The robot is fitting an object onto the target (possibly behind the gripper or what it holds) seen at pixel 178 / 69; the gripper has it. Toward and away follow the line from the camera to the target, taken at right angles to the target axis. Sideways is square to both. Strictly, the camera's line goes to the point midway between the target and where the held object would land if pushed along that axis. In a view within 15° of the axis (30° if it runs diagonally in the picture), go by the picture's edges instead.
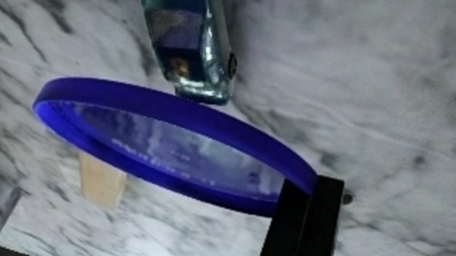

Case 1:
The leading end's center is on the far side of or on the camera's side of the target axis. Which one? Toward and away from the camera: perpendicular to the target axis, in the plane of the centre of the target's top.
far side

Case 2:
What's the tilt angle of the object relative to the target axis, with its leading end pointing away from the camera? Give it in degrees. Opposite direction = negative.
-14

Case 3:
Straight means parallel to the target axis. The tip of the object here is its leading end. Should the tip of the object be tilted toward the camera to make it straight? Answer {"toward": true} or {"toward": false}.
{"toward": false}

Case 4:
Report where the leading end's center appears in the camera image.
(181, 146)

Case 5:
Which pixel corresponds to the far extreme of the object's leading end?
(164, 168)

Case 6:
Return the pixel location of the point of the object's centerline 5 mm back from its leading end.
(175, 161)

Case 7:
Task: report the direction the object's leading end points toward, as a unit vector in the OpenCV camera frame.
[0.30, -0.82, 0.49]

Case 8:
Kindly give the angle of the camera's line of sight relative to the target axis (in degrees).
53

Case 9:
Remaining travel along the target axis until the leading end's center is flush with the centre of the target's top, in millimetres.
24.6 mm

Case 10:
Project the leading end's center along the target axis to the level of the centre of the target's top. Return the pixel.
(207, 86)

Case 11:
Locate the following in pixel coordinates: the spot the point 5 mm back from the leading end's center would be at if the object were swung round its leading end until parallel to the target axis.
(175, 160)
